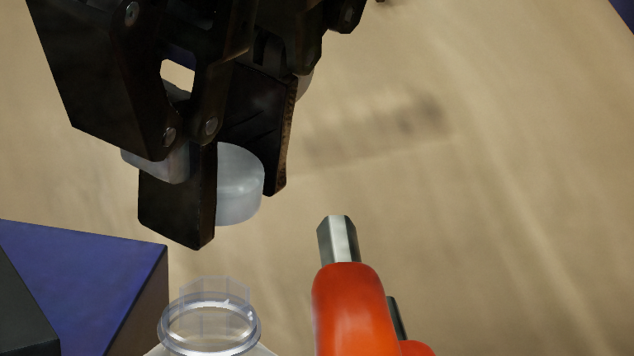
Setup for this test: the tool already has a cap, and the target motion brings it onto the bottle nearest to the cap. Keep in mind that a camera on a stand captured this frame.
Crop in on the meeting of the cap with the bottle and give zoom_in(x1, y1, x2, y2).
zoom_in(90, 106, 340, 356)
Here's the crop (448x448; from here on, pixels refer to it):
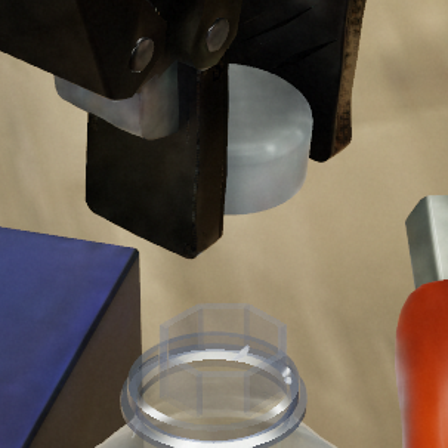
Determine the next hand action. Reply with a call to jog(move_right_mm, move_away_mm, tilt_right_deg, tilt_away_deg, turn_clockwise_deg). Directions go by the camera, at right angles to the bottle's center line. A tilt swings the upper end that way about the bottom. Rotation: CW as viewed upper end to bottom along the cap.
jog(0.2, 0.1, -3, 3, 0)
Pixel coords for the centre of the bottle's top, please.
[223, 339]
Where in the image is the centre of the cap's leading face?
[221, 165]
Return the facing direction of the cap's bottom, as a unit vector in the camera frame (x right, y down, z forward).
[-0.07, 0.83, 0.56]
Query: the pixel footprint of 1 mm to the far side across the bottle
3.6
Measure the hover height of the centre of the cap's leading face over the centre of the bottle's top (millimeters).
32.7 mm
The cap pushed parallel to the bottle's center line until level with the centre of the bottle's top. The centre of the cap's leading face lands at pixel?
[222, 340]
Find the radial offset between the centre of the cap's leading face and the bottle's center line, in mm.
0.3 mm
